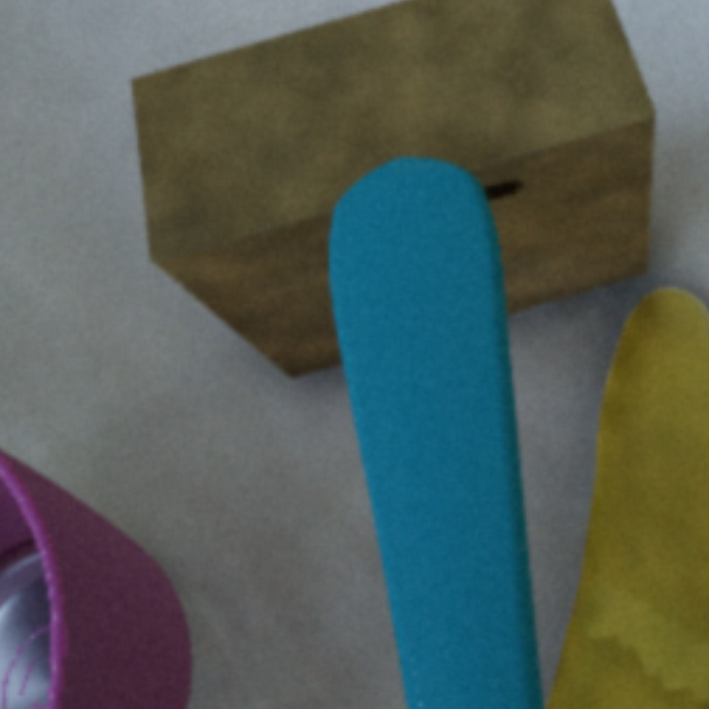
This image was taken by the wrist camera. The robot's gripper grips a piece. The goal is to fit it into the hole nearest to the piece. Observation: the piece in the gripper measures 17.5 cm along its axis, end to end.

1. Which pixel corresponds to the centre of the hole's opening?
[451, 204]
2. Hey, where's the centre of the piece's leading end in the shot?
[401, 166]
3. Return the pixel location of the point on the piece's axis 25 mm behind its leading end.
[422, 319]
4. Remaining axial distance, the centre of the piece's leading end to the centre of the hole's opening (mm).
1.7 mm
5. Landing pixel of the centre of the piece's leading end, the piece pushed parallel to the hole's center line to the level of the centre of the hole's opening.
[399, 156]
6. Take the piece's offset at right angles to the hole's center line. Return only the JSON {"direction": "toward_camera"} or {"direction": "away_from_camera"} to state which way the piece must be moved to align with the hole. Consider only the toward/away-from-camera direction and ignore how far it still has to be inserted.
{"direction": "away_from_camera"}
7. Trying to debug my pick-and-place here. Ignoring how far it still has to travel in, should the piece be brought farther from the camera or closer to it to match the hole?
Farther
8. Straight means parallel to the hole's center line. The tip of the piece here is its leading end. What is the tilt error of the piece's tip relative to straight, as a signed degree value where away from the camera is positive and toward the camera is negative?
+13.6°
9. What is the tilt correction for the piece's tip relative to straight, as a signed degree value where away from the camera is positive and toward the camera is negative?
-13.6°
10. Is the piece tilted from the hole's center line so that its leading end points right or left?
Right
